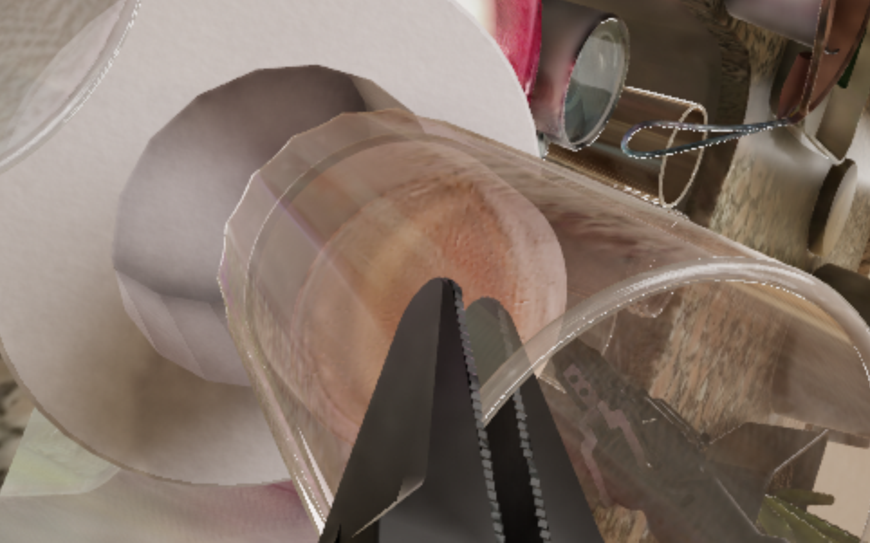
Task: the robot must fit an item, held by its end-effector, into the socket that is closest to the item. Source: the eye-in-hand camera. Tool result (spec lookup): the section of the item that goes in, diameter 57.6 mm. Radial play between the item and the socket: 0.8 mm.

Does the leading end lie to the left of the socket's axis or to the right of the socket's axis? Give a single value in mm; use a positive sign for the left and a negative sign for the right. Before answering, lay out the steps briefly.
Leading end at [364, 249], socket at [289, 230]
Gap along the axis ≈ 13.5 mm
Pushed straight in, it lands at [337, 222]
Its miss has a component of 49.1 px to the right
Scale that way ≈ 5.65 px/mm
Offset = 49.1 / 5.65 = 8.7 mm
Answer: -8.7

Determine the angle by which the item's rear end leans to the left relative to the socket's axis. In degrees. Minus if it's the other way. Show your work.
Leading end at [364, 249]
50 mm back along its center line: [498, 378]
If it were straight, that would be at [494, 382]
The difference has a component of 4.5 px to the right
At about 6.93 px/mm, that's 4.5 / 6.93 = 0.6 mm
Its rear end leans asin(0.6 / 50) = 1° that way, so its leading end points to the left
Answer: -1

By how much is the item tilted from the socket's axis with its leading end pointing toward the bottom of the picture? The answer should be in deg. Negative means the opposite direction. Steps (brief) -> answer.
Leading end at [364, 249]
50 mm back along its center line: [498, 378]
If it were straight, that would be at [494, 382]
The difference has a component of 2.7 px toward the top of the picture
At about 6.62 px/mm, that's 2.7 / 6.62 = 0.4 mm
Its rear end leans asin(0.4 / 50) = 0° that way
Answer: 0
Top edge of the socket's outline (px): [278, 65]
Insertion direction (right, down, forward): [-0.47, -0.27, 0.84]
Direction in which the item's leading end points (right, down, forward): [-0.48, -0.26, 0.84]
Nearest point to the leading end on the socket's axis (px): [314, 258]
